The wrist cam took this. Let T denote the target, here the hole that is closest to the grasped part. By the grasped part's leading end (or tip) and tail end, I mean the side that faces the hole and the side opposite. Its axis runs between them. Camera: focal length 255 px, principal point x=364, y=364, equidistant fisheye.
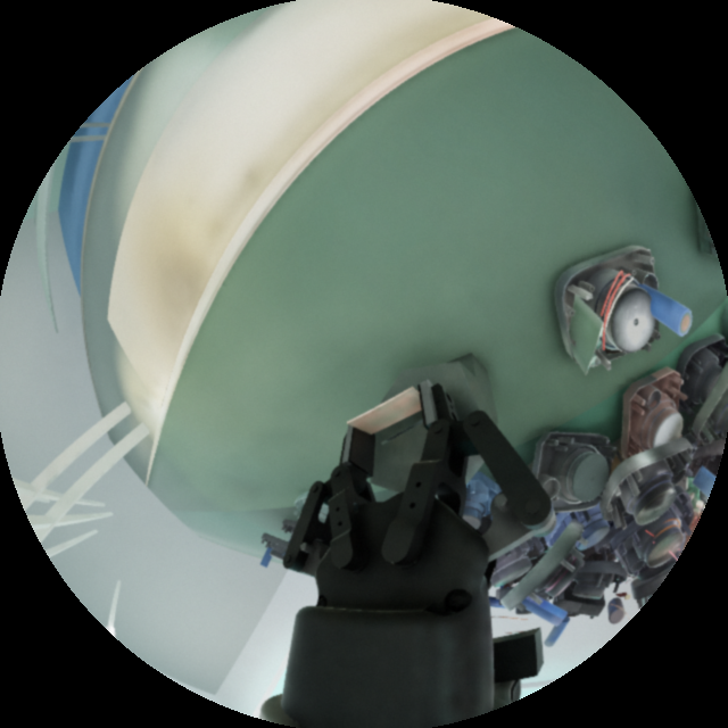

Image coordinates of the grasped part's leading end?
x=400, y=420
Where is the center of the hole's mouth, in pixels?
x=413, y=425
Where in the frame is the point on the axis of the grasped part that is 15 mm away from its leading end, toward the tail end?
x=386, y=413
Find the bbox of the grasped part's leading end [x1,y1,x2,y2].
[370, 404, 433, 433]
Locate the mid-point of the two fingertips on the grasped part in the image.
x=394, y=414
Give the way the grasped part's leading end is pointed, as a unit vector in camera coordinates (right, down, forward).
[0.66, 0.45, 0.61]
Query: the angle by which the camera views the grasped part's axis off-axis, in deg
39
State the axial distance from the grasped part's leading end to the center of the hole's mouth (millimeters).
10.1
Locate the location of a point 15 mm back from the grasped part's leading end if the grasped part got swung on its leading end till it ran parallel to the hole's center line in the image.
x=384, y=412
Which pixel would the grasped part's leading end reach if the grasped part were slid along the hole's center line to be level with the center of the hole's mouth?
x=409, y=424
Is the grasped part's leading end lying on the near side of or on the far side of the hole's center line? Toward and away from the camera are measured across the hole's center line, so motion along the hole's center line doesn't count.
far side
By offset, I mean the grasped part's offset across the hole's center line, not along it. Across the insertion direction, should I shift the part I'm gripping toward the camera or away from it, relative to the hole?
I should shift it toward the camera.
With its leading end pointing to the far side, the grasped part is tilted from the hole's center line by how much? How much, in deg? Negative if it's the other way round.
8
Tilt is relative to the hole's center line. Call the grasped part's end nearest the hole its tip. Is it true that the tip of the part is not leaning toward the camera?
Yes
